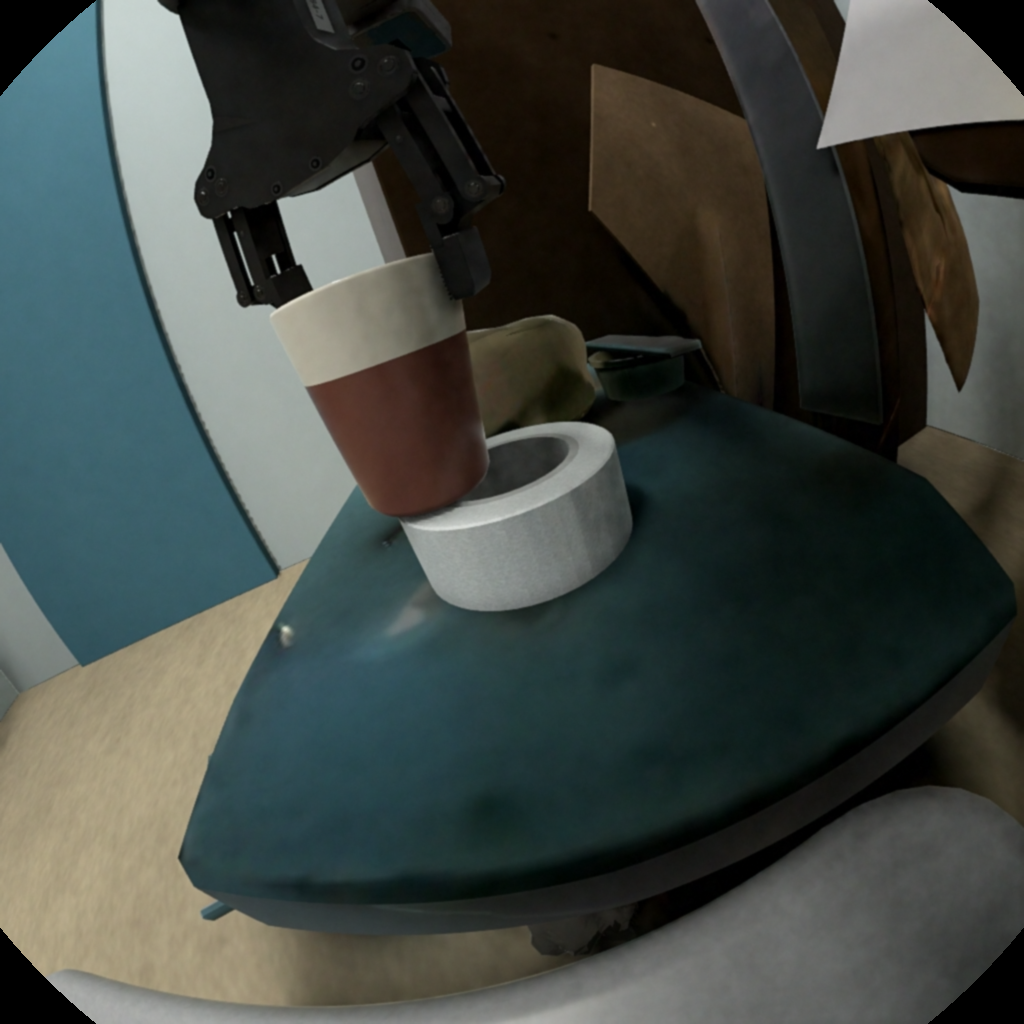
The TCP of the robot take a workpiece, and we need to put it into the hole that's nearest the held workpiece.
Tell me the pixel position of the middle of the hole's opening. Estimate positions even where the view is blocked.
x=501, y=465
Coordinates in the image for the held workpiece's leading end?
x=430, y=485
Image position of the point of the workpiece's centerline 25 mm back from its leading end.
x=407, y=422
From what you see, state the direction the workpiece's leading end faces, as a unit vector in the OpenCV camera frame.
[0.25, 0.84, 0.48]
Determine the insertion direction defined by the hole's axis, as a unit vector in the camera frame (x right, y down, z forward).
[0.31, 0.85, 0.43]
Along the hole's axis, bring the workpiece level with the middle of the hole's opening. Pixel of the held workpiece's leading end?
x=434, y=493
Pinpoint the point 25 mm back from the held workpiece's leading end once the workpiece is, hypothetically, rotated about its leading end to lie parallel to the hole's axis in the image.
x=404, y=422
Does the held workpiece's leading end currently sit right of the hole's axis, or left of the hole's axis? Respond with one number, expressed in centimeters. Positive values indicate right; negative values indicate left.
-2.67
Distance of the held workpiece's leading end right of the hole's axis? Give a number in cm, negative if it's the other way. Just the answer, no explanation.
-2.67
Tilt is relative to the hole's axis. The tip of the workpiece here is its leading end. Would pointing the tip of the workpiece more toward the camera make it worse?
No
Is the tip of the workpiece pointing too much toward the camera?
No
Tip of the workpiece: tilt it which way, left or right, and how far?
3° to the right
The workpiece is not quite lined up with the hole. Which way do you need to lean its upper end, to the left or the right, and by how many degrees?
To the left, 3°
